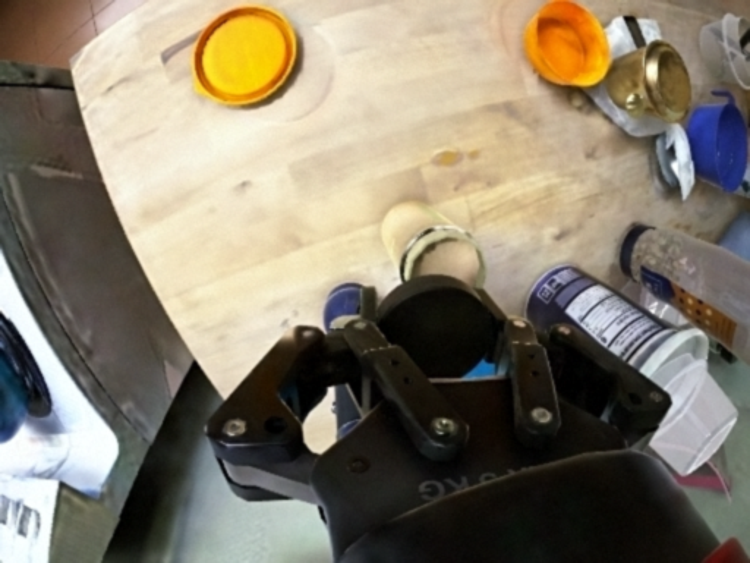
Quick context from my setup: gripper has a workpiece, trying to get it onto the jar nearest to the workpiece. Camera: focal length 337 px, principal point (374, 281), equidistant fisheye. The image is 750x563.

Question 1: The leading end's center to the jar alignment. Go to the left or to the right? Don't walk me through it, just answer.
right

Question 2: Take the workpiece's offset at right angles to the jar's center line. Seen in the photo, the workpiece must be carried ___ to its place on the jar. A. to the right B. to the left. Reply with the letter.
A

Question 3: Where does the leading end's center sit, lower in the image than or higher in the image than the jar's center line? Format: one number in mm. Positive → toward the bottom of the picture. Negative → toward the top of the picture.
10.8

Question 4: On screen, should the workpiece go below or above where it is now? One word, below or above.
above

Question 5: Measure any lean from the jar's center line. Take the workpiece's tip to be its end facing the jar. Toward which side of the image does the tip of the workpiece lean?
Right

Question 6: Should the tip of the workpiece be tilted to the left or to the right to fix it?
The tip should be tilted to the left.

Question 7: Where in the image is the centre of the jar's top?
(448, 275)

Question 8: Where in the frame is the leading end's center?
(430, 326)

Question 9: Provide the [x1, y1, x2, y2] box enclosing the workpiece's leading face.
[373, 273, 484, 370]

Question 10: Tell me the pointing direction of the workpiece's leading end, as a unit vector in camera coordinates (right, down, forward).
[-0.02, -0.40, 0.92]

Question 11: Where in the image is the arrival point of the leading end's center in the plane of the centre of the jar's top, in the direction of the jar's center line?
(415, 295)

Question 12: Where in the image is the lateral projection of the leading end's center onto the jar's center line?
(469, 302)
